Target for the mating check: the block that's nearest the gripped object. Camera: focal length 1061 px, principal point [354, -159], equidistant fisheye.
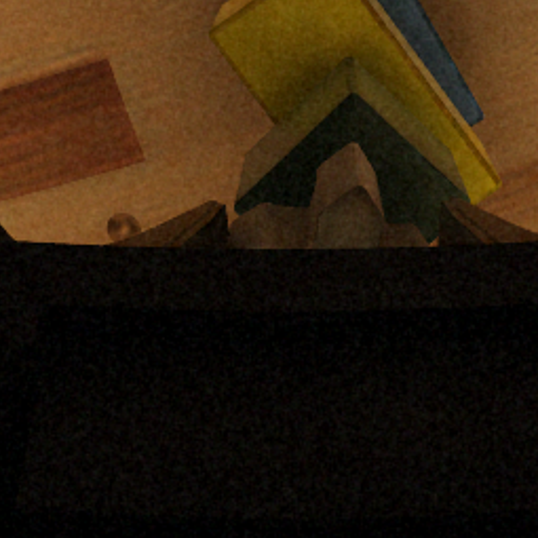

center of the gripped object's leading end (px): [333, 239]
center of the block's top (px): [353, 209]
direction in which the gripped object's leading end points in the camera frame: [-0.03, 0.04, 1.00]
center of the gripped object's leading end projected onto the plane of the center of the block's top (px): [332, 223]
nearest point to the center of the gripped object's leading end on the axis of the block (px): [355, 224]
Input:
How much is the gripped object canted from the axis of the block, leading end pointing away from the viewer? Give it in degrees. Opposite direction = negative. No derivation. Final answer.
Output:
3
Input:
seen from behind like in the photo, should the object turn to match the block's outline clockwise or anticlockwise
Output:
anticlockwise
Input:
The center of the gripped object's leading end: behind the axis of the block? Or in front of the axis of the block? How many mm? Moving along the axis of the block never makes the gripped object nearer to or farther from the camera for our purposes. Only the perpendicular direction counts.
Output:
2 mm behind
